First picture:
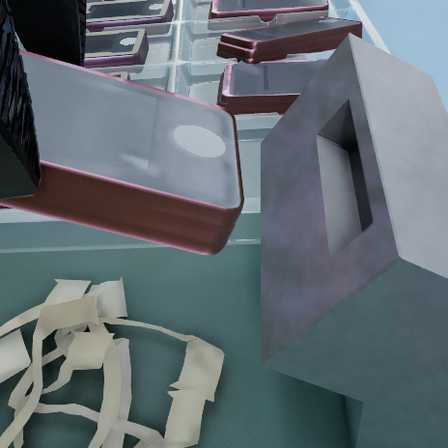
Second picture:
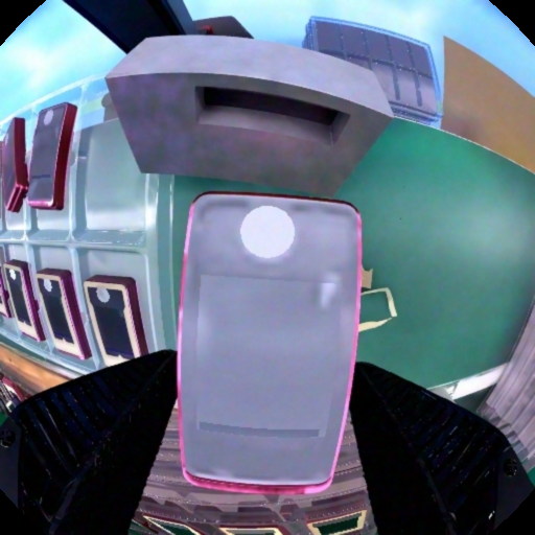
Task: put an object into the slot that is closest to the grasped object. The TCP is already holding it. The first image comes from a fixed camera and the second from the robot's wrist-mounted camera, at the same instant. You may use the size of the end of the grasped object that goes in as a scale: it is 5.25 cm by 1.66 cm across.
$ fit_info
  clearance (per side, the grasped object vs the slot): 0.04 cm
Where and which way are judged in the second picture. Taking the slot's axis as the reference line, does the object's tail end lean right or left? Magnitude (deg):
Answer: 1° right
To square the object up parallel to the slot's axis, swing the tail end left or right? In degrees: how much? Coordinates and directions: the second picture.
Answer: 1° left
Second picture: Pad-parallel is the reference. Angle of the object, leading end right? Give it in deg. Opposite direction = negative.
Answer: 0
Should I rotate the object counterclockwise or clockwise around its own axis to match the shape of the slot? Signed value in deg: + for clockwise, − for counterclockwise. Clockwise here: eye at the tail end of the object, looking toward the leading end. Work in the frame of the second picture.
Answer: +9
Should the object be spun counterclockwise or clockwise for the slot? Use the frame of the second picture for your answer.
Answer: Clockwise
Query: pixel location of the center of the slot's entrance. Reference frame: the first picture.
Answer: (340,172)
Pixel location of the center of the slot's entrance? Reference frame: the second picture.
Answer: (270,114)
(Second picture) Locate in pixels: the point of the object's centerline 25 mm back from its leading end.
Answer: (271,279)
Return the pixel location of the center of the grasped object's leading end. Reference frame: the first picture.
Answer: (231,178)
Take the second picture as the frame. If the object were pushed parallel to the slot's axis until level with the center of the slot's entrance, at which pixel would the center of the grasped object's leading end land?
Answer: (280,142)
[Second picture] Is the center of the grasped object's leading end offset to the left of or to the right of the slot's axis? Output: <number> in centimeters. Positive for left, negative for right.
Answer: -0.4
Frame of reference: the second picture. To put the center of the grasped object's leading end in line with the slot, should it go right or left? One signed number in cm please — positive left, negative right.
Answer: +0.4
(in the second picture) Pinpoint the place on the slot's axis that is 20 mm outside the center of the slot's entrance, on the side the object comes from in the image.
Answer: (266,153)
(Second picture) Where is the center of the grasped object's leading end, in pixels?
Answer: (276,202)
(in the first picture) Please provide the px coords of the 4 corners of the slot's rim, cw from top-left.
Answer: (348,97), (373,223), (330,260), (315,135)
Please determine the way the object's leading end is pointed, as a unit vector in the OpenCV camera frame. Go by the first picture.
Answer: [0.96, 0.25, 0.13]
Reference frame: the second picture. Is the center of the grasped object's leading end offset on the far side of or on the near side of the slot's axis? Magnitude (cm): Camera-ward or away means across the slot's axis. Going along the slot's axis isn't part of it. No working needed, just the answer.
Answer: 1.4 cm to the far side
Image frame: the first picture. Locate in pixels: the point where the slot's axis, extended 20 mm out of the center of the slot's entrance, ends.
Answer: (281,145)
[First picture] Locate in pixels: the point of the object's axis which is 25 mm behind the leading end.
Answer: (147,155)
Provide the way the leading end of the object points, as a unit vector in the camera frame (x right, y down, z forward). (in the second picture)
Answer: [0.07, -0.99, 0.11]
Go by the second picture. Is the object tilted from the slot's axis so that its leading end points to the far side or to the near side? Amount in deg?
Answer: 10° to the near side
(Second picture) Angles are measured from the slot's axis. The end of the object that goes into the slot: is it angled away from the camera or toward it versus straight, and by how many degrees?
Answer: Toward the camera, 10°
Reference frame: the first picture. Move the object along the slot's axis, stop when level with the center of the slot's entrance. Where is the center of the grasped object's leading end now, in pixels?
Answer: (314,214)
